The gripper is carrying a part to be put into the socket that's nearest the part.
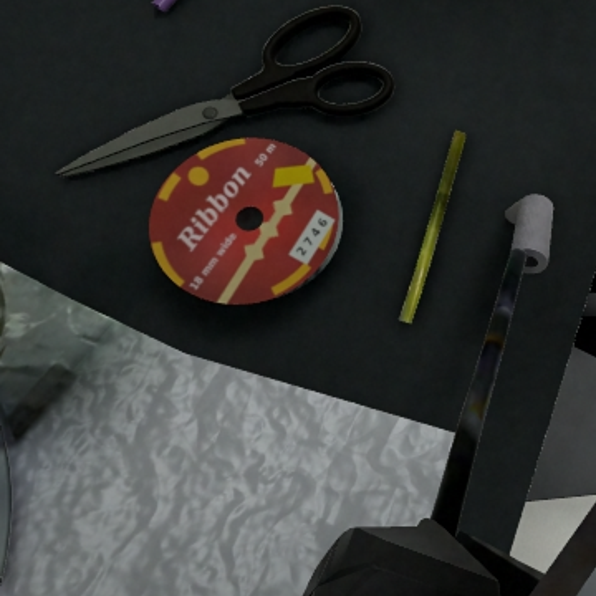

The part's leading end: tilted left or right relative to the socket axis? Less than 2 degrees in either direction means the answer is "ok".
Right
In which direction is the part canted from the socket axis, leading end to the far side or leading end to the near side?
Far side
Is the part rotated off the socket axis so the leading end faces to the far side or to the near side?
Far side
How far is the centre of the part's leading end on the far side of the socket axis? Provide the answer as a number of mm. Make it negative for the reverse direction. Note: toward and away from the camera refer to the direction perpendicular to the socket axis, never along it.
-8
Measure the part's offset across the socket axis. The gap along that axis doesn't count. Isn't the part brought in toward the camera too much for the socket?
Yes
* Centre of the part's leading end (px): (519, 252)
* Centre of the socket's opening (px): (528, 261)
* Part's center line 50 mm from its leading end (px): (493, 346)
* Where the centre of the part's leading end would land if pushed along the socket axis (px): (519, 249)
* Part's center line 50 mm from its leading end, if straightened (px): (502, 355)
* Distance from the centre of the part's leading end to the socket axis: 9 mm
